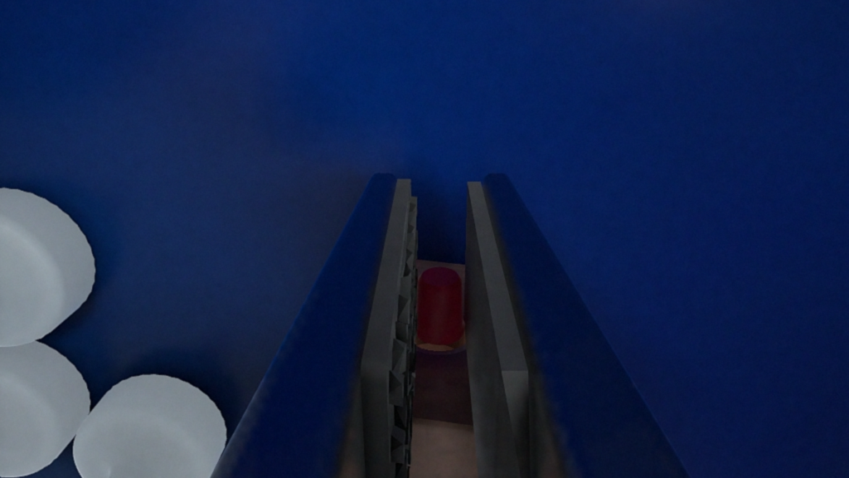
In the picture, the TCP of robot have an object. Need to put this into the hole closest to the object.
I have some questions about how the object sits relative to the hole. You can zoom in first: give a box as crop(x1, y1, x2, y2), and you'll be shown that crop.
crop(270, 190, 530, 450)
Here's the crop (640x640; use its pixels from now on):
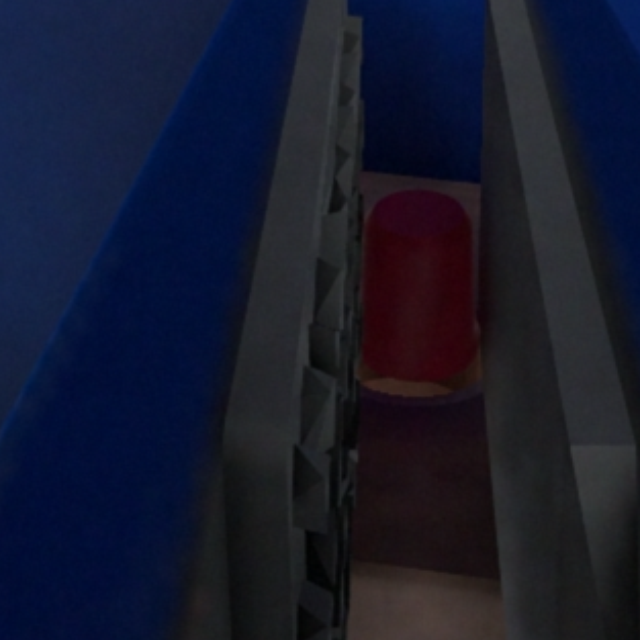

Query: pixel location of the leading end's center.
[417, 343]

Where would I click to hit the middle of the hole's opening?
[409, 351]

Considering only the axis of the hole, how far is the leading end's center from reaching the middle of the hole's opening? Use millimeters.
5 mm

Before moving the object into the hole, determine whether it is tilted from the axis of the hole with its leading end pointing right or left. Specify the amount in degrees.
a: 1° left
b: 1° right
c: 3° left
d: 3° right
d

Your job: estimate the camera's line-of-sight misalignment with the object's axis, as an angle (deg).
54°

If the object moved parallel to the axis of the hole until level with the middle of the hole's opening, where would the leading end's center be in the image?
[411, 413]

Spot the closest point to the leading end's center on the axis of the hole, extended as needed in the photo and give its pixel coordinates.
[414, 285]

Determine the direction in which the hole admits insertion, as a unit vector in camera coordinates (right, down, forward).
[-0.06, 0.92, 0.38]

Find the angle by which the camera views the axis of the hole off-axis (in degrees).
58°

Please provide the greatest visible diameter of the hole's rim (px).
161 px

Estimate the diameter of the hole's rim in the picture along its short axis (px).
85 px

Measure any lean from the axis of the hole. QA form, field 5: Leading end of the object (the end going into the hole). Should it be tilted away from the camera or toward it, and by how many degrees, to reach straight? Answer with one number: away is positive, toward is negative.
-5°

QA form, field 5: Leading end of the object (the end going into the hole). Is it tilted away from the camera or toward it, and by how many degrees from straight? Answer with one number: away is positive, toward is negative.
5°

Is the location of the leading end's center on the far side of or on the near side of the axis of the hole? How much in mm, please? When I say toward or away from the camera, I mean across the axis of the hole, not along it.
near side, 8 mm

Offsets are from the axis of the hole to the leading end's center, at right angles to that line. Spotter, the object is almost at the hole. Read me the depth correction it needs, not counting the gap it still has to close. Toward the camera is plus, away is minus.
-8 mm

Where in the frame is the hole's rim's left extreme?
[329, 344]

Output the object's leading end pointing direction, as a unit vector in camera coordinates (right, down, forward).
[0.00, 0.89, 0.45]

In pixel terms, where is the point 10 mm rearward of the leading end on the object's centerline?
[418, 212]
